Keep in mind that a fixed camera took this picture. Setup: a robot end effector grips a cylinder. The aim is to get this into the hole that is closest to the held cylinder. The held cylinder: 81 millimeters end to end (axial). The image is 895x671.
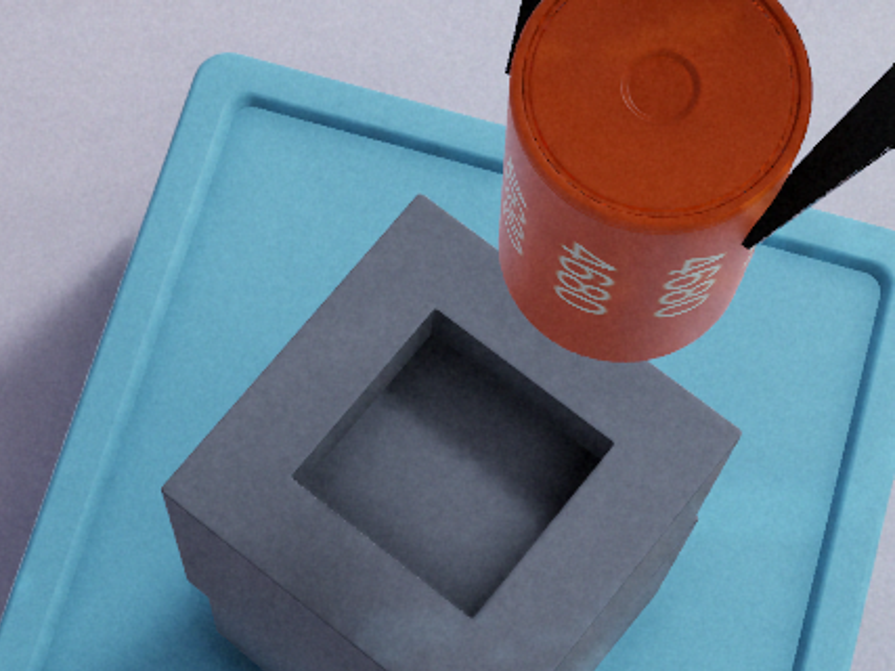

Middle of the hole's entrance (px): (453, 460)

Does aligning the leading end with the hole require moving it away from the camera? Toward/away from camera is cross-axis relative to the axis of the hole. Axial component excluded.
No

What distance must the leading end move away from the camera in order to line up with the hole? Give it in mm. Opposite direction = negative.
-28
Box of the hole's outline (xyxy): [289, 306, 616, 620]

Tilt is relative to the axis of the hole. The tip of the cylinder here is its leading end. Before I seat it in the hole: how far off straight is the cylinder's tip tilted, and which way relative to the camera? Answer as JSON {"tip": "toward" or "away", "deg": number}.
{"tip": "away", "deg": 5.5}

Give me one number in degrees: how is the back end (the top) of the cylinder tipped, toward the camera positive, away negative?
+5.5°
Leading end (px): (621, 245)
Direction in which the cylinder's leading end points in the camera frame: [0.04, 0.23, 0.97]

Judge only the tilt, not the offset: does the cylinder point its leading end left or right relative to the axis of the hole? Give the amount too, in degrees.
Right, 1.3°
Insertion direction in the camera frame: [0.00, 0.32, 0.95]
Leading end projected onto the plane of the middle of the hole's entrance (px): (583, 366)
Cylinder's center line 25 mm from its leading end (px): (631, 202)
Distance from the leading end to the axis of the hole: 36 mm
